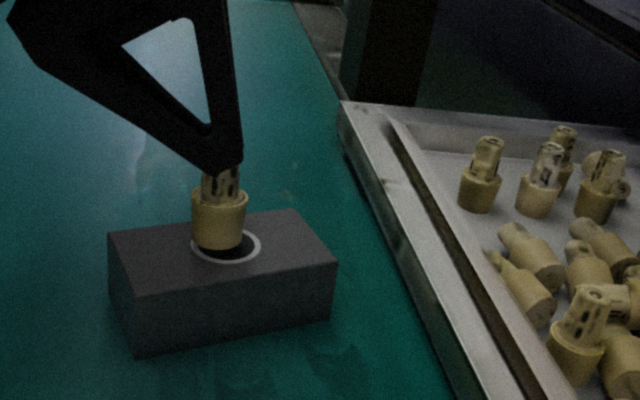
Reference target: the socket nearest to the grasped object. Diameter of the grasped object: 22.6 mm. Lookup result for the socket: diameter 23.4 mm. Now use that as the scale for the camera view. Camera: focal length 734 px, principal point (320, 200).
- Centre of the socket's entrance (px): (226, 244)
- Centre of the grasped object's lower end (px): (216, 238)
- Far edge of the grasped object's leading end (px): (217, 227)
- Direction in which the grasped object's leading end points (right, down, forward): [-0.12, 0.91, 0.40]
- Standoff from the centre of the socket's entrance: 2.2 mm
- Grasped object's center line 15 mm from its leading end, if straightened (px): (218, 206)
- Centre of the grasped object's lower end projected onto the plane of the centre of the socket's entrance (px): (216, 243)
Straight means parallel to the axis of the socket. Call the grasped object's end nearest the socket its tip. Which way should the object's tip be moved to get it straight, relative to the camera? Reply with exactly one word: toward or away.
away
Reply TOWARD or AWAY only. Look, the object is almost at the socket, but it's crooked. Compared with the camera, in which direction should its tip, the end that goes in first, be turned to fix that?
AWAY
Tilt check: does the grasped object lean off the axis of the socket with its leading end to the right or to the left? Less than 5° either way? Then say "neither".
neither
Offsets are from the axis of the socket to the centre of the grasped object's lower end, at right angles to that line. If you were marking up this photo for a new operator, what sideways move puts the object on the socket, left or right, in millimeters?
Right, 4.0 mm
